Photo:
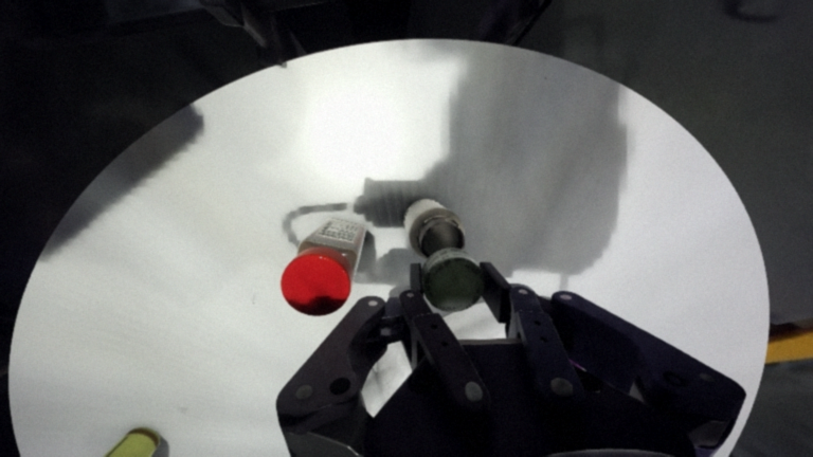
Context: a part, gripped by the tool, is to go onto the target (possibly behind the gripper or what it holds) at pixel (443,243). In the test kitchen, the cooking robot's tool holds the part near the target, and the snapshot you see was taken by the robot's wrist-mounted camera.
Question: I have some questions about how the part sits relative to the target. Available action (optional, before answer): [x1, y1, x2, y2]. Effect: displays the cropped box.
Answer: [400, 200, 520, 320]
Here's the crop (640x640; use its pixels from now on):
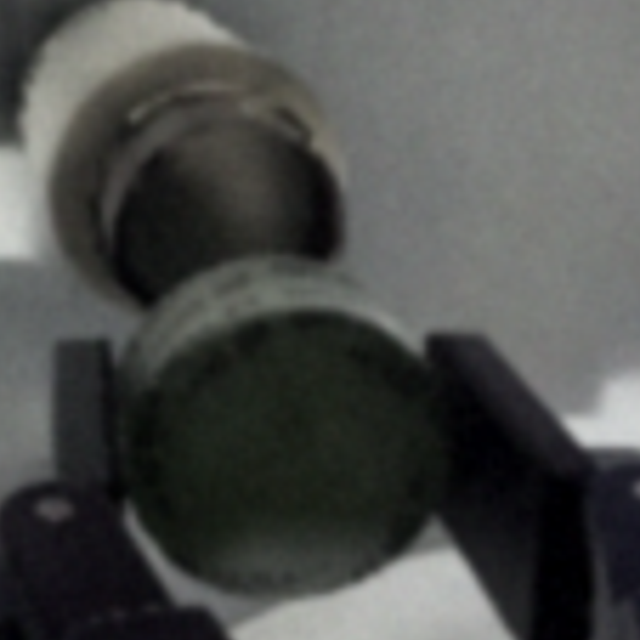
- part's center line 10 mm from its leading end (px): [281, 441]

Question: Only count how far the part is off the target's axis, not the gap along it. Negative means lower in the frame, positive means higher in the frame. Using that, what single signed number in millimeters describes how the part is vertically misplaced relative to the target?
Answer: -15.1 mm
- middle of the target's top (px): [231, 233]
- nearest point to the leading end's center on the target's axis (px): [274, 288]
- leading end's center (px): [266, 401]
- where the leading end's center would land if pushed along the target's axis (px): [225, 334]
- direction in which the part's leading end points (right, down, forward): [-0.02, -0.30, 0.95]

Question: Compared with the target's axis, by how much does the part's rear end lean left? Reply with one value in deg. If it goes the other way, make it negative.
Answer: +4.2
